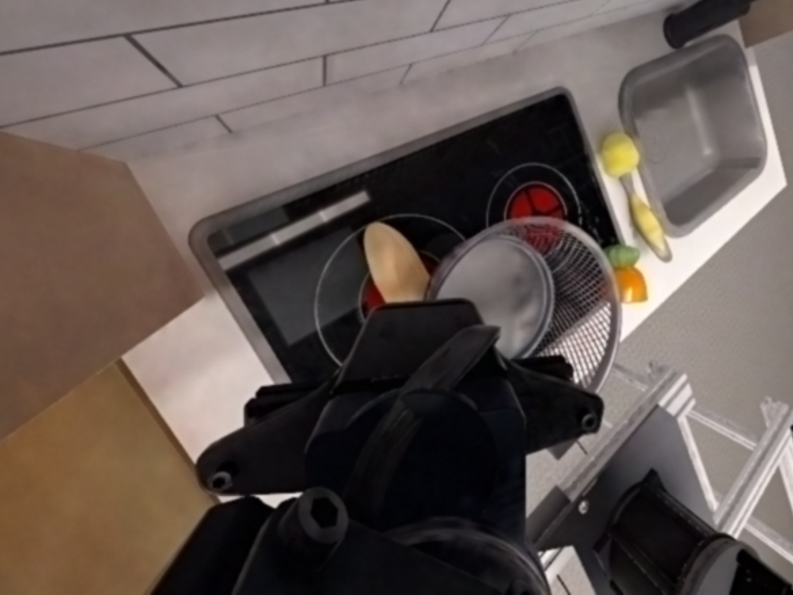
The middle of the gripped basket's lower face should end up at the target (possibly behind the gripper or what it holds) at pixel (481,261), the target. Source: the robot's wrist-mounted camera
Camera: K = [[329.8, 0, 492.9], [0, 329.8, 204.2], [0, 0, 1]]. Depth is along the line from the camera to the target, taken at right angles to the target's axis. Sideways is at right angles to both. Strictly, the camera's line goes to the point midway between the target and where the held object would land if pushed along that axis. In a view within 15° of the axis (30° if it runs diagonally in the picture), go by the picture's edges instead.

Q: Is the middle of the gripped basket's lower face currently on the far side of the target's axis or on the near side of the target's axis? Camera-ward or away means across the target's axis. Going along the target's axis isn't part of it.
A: Near side
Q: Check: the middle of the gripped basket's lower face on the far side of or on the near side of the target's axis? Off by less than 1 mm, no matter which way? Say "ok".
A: Near side
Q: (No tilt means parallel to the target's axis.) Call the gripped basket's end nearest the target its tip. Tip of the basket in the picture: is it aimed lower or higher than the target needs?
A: higher
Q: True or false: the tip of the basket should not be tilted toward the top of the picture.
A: True
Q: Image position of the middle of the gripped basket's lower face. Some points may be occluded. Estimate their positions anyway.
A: (490, 302)
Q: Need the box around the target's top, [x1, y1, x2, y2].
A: [200, 90, 632, 501]
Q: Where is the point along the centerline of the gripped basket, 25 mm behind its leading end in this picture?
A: (509, 315)
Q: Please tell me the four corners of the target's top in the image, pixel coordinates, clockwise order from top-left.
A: (200, 233), (566, 90), (632, 276), (362, 501)
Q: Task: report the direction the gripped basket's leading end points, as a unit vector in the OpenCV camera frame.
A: [-0.41, -0.03, 0.91]
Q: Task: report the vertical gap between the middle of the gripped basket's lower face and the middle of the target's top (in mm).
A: 38.8
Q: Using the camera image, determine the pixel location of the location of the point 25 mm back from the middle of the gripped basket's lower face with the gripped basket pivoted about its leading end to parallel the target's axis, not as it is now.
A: (511, 312)
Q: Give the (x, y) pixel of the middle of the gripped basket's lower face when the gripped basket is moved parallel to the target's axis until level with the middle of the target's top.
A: (465, 289)
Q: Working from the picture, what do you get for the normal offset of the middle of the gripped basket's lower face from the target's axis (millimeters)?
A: 22.8
